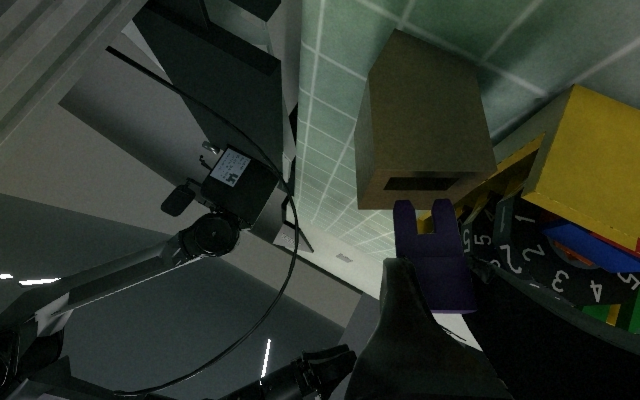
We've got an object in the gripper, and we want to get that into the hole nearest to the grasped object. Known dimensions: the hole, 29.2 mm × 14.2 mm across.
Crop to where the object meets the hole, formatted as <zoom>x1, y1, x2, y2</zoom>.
<zoom>340, 170, 550, 380</zoom>
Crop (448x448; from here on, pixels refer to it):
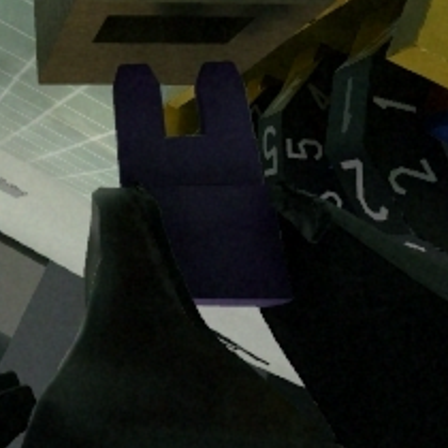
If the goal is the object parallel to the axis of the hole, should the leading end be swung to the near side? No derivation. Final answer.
yes
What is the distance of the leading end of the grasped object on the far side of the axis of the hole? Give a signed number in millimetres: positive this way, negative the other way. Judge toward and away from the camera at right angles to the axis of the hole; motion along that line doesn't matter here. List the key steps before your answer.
Leading end at [174, 64], hole at [170, 30]
Gap along the axis ≈ 5.2 mm
Pushed straight in, it lands at [171, 41]
Its miss has a component of 11.3 px to the far side
Scale that way ≈ 1.77 px/mm
Offset = 11.3 / 1.77 = 6.4 mm
So: +6.4
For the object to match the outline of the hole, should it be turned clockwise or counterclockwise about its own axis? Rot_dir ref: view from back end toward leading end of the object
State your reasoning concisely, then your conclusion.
Across its leading end, its midline runs from [115, 66] to [233, 63]
Matched to the hole, that would run from [117, 62] to [231, 66]
So it's rolled about 9° counterclockwise
So: clockwise
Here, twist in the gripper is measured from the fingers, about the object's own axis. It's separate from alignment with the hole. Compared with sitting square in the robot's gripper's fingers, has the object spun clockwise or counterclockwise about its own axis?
counterclockwise
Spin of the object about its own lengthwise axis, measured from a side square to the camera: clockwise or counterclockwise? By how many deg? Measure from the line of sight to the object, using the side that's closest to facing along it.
12° clockwise
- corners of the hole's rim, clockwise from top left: [107, 15], [257, 16], [226, 44], [91, 43]
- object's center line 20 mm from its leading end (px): [186, 156]
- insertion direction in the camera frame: [-0.01, -0.94, 0.35]
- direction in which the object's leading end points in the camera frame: [0.03, -0.90, 0.44]
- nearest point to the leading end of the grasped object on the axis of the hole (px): [173, 54]
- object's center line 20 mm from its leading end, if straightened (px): [186, 159]
